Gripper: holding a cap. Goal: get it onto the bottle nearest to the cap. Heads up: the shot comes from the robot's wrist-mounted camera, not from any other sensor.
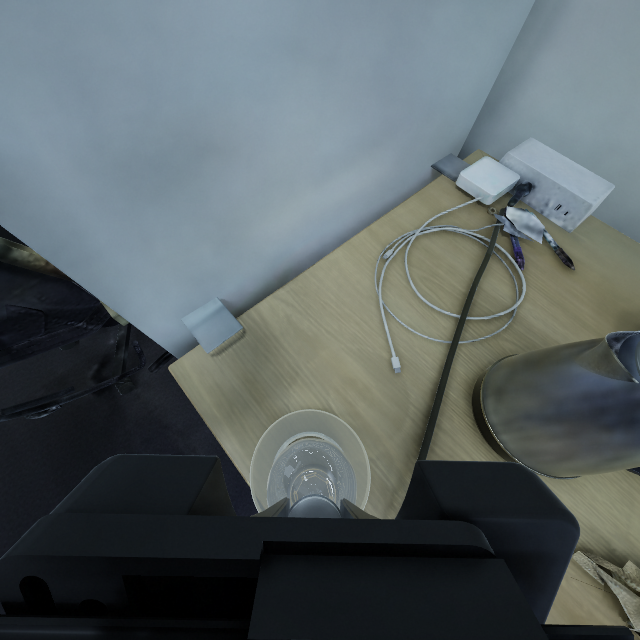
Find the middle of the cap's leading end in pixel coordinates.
[314, 530]
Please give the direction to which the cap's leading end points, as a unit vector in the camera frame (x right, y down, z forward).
[-0.01, 0.49, 0.87]
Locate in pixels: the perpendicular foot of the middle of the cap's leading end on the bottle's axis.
[314, 501]
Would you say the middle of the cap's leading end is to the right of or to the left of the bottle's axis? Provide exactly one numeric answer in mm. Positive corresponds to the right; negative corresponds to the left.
0.3
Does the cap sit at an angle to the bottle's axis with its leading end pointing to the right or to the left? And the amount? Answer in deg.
Unclear from this view: probably between 13.0° left and 22.0° right. I'd look again from closer, or from another side.
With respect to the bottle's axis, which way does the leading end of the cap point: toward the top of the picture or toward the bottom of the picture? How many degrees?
Hard to tell from this view: somewhere between 22.0° up and 13.0° down. A closer look or another angle would help.
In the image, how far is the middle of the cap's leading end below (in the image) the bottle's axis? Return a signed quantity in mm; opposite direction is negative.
11.5
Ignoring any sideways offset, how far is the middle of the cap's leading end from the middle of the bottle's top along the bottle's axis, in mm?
Hard to tell from nearly end-on: about 8 to 27 mm. A look from the side would settle it.
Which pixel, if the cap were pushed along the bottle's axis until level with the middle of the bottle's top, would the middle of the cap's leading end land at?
[313, 521]
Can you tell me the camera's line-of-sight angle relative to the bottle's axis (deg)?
6.3
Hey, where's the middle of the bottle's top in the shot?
[313, 495]
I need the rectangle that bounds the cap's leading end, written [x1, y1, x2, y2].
[283, 494, 345, 571]
